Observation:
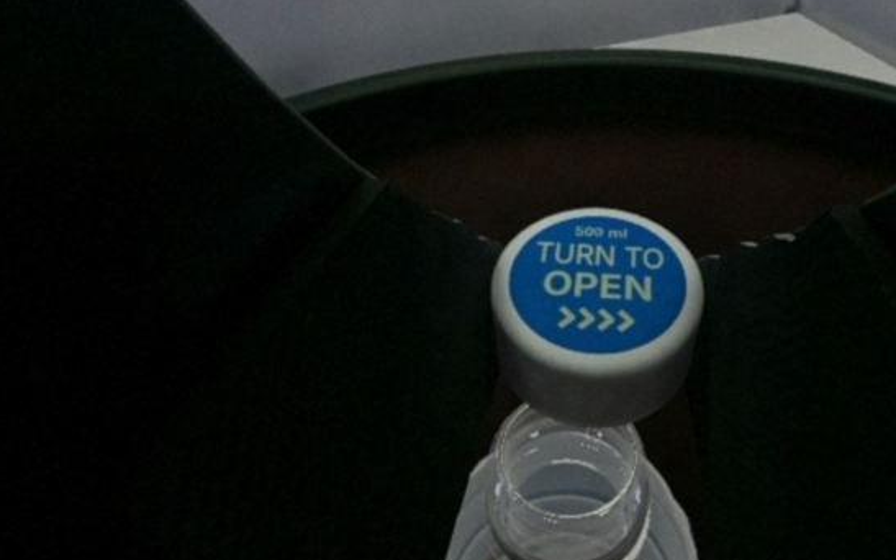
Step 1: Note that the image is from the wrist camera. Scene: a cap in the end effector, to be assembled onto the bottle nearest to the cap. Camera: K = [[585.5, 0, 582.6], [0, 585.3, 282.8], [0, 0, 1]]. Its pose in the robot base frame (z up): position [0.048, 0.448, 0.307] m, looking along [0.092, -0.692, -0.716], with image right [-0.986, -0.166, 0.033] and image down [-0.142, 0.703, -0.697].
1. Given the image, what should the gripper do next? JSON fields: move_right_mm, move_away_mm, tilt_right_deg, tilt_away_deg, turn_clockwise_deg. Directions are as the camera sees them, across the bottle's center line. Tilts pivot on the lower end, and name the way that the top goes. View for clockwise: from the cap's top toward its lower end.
{"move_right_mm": -3.1, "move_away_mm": -10.2, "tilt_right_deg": 1, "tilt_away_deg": 5, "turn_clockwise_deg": 0}
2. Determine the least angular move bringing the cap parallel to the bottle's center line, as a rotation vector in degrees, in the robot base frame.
[5, 0, 0]
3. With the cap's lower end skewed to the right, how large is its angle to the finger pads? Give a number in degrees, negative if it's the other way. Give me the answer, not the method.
0.5
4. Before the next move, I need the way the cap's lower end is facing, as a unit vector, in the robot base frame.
[0.00, -0.09, -1.00]
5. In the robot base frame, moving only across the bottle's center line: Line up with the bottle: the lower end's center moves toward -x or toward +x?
+x
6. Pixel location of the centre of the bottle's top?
x=569, y=449
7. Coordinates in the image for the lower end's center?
x=594, y=337
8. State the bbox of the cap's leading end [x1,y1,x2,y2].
[496, 264, 692, 428]
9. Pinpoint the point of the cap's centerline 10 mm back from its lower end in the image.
x=596, y=299
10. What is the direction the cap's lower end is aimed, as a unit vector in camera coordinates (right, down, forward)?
[-0.02, 0.63, 0.78]
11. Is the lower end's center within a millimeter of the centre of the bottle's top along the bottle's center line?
No
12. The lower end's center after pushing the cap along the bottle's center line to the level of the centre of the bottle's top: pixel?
x=589, y=398
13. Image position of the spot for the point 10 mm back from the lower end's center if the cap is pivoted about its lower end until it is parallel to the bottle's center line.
x=597, y=295
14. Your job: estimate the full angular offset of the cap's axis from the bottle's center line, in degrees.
5.4
